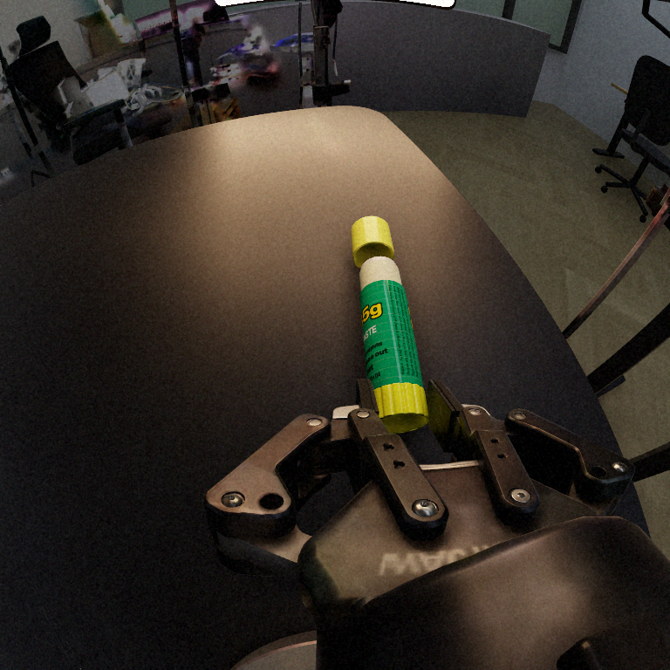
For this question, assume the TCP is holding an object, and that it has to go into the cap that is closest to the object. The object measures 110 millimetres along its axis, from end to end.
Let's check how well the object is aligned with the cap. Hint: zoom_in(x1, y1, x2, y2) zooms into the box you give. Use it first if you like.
zoom_in(280, 220, 490, 430)
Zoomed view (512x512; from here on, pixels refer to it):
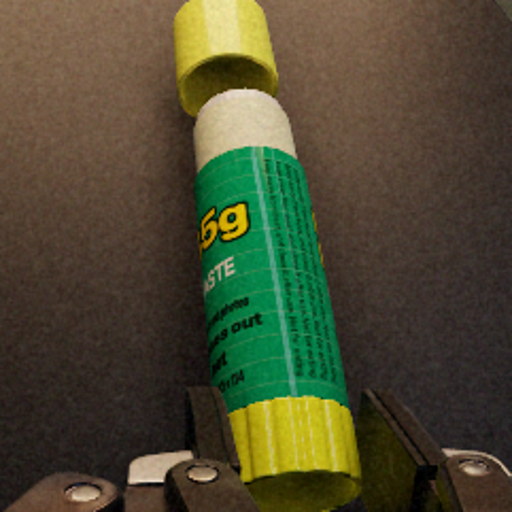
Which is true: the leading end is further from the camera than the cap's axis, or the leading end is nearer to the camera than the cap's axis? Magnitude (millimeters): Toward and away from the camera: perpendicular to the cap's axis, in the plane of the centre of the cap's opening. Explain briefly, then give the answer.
Leading end at (239, 120), cap at (228, 91)
Gap along the axis ≈ 14.2 mm
Pushed straight in, it lands at (234, 84)
Its miss has a component of 5.5 px nearer to the camera
Scale that way ≈ 2.38 px/mm
Offset = 5.5 / 2.38 = 2.3 mm
So: nearer, 2.3 mm
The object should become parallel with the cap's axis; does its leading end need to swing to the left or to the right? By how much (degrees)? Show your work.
Leading end at (239, 120)
50 mm back along its center line: (261, 263)
If it were straight, that would be at (258, 270)
The difference has a component of 3.6 px to the right
At about 4.08 px/mm, that's 3.6 / 4.08 = 0.9 mm
Its rear end leans asin(0.9 / 50) = 1° that way, so its leading end points to the left
So: right, 1°
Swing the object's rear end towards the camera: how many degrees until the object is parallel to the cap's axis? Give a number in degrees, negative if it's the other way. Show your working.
If it were straight, the object would be seen about 48° from end-on
It's seen about 44° from end-on
Its rear end leans 48 - 44 = 4° nearer to the camera, so its leading end points further from the camera
So: -4
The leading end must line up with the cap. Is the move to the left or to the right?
left
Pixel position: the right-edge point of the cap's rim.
(275, 85)
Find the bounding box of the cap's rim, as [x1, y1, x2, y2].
[181, 57, 275, 122]
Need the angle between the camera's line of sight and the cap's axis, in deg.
46°
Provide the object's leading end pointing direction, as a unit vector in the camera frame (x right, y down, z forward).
[-0.03, -0.82, 0.58]
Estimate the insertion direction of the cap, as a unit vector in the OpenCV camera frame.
[-0.02, -0.85, 0.53]
